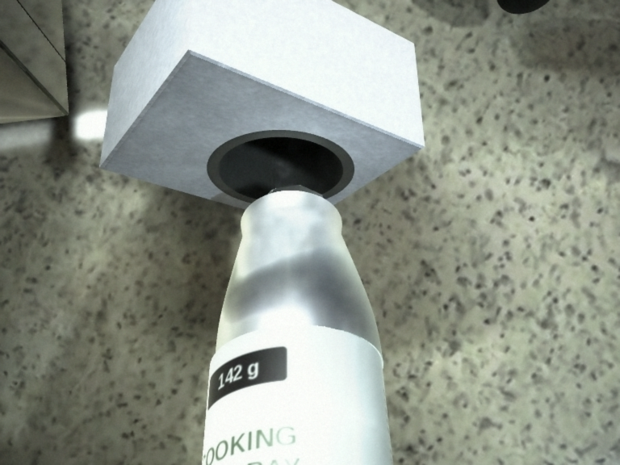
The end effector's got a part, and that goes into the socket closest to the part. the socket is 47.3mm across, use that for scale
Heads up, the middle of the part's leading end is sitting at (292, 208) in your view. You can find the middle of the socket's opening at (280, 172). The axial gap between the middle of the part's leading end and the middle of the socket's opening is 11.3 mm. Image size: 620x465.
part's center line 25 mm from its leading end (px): (293, 261)
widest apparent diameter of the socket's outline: 125 px
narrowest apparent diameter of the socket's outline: 65 px
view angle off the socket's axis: 59.8 deg
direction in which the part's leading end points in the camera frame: [-0.03, -0.77, 0.64]
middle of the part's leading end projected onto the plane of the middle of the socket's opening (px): (292, 182)
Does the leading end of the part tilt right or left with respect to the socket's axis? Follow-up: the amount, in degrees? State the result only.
0.4 deg left
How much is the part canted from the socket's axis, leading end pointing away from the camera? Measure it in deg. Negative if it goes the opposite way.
14.9
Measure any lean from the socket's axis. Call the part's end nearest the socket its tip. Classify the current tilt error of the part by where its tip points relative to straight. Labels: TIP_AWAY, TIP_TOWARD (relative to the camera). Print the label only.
TIP_AWAY
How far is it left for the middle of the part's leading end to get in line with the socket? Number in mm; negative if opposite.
5
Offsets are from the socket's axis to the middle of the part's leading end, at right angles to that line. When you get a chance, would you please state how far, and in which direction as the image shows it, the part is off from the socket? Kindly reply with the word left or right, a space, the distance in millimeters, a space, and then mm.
right 5 mm
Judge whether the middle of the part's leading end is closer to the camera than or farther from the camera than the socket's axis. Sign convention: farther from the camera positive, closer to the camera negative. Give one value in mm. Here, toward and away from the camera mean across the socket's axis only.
7
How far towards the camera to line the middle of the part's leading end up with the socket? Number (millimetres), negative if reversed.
7
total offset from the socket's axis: 9 mm
